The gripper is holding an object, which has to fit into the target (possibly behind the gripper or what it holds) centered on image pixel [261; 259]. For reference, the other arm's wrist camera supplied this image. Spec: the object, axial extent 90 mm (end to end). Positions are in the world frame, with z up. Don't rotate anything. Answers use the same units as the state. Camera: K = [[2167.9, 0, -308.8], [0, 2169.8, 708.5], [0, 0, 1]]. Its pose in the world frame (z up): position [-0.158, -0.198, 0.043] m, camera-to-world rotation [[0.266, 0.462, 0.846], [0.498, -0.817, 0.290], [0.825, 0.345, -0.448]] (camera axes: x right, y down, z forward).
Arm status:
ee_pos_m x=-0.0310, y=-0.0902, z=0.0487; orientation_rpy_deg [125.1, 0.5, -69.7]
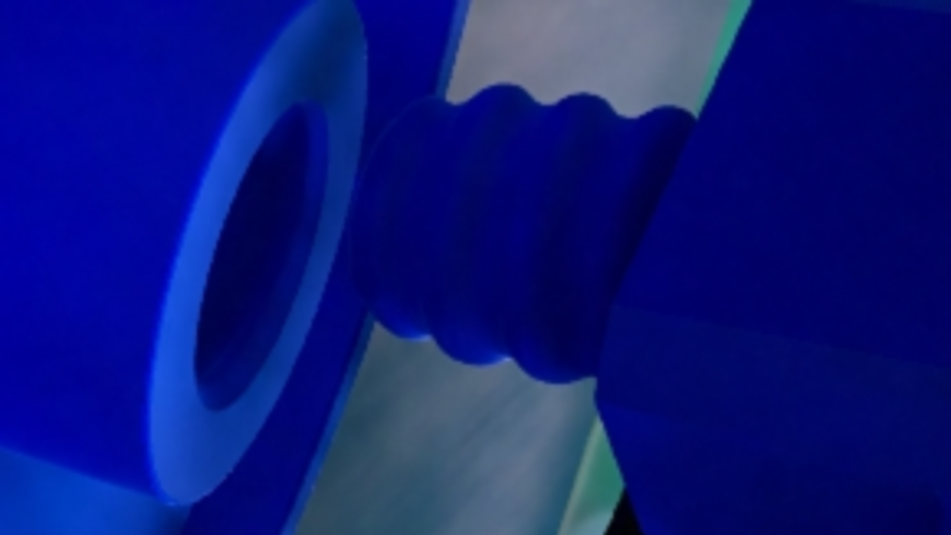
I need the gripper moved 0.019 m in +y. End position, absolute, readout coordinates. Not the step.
x=-0.0310, y=-0.0712, z=0.0487
